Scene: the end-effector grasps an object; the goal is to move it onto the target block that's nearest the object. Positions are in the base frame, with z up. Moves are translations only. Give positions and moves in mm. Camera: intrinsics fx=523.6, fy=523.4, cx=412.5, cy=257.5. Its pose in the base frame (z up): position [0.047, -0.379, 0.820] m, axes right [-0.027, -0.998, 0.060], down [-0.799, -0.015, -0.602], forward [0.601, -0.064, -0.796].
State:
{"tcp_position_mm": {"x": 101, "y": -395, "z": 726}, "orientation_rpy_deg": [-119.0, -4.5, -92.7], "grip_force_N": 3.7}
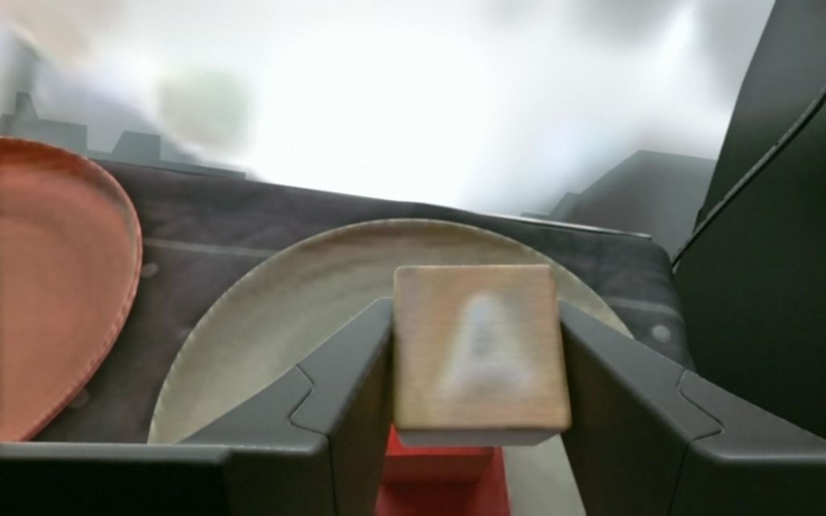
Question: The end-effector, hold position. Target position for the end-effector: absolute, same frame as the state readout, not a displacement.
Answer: {"x": 101, "y": -395, "z": 726}

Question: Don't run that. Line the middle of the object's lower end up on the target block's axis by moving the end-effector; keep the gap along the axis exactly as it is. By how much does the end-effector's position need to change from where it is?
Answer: {"x": 7, "y": 4, "z": 0}
